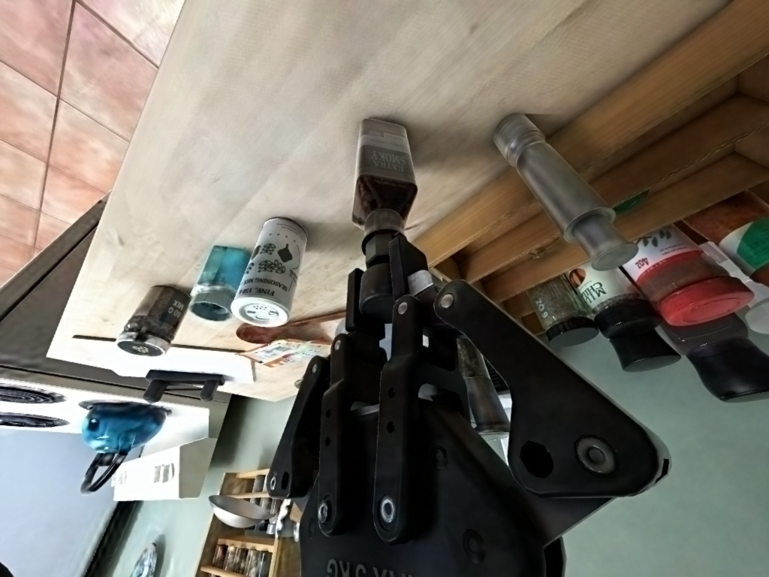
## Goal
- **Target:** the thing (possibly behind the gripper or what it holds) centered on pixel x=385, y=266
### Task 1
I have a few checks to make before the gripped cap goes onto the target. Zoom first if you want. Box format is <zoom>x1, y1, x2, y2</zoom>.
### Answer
<zoom>320, 240, 420, 340</zoom>
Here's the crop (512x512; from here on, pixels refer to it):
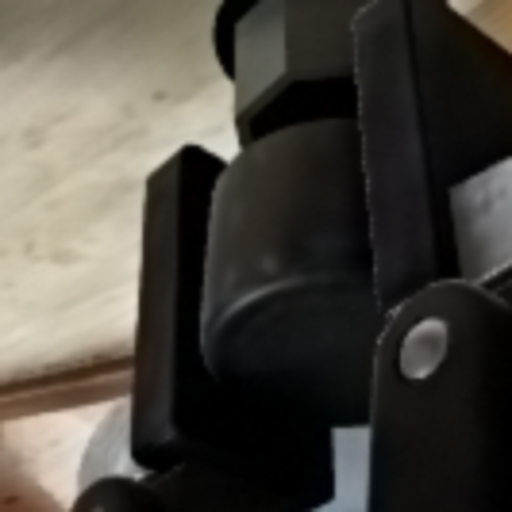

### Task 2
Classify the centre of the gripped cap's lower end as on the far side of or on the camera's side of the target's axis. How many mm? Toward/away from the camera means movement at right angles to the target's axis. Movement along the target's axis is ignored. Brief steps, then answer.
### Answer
Leading end at (343, 208), target at (338, 137)
Gap along the axis ≈ 7.6 mm
Pushed straight on, it lands at (340, 153)
Its miss has a component of 15.9 px away from the camera
Scale that way ≈ 6.41 px/mm
Offset = 15.9 / 6.41 = 2.5 mm
Answer: far side, 2.5 mm

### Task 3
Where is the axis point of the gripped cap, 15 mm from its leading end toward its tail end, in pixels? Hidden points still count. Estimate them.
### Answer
(347, 328)

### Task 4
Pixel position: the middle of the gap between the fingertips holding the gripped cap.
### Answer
(332, 123)

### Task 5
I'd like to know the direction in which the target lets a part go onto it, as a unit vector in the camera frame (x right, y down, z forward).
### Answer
[-0.03, -0.79, 0.61]

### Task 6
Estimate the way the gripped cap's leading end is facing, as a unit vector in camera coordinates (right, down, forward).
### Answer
[-0.02, -0.78, 0.62]

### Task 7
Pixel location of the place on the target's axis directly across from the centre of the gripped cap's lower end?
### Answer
(341, 193)
